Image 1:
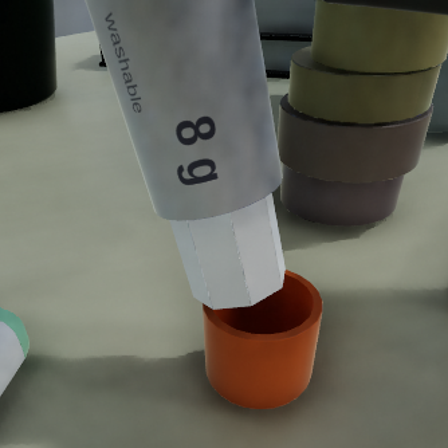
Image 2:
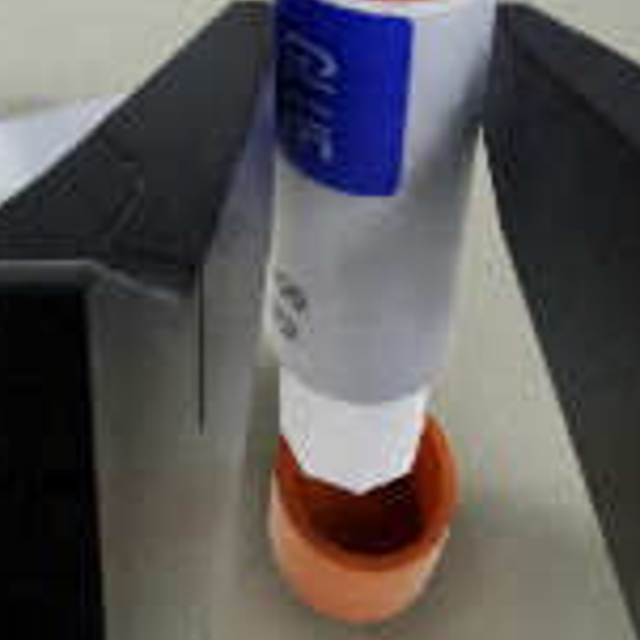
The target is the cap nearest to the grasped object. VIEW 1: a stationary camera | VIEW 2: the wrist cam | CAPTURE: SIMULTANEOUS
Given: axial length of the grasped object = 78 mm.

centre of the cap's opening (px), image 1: [261, 299]
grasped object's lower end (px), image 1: [239, 282]
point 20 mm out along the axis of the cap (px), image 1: [267, 196]
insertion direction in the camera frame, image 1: [0.04, 0.75, 0.66]
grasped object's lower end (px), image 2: [351, 425]
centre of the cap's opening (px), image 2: [365, 470]
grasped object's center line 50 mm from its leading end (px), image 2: [376, 80]
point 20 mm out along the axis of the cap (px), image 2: [383, 395]
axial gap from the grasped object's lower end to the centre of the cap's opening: 3.4 mm
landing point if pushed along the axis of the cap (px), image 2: [349, 437]
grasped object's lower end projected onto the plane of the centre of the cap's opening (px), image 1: [239, 297]

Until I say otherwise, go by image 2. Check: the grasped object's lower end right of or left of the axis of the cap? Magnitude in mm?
left, 2.7 mm

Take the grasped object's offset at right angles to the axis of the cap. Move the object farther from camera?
No

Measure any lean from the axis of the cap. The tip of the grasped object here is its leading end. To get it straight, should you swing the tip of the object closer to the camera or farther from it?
farther

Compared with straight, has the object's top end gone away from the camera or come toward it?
Away

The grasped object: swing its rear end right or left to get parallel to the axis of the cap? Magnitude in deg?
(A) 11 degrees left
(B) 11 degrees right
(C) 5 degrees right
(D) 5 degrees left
C

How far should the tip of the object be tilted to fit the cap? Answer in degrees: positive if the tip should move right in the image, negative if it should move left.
-5°

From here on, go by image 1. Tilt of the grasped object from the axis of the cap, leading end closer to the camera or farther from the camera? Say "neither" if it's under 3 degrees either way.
closer

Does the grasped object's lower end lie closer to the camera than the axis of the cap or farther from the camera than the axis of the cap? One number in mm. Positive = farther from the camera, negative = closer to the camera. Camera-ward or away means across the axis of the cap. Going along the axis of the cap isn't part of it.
0.4
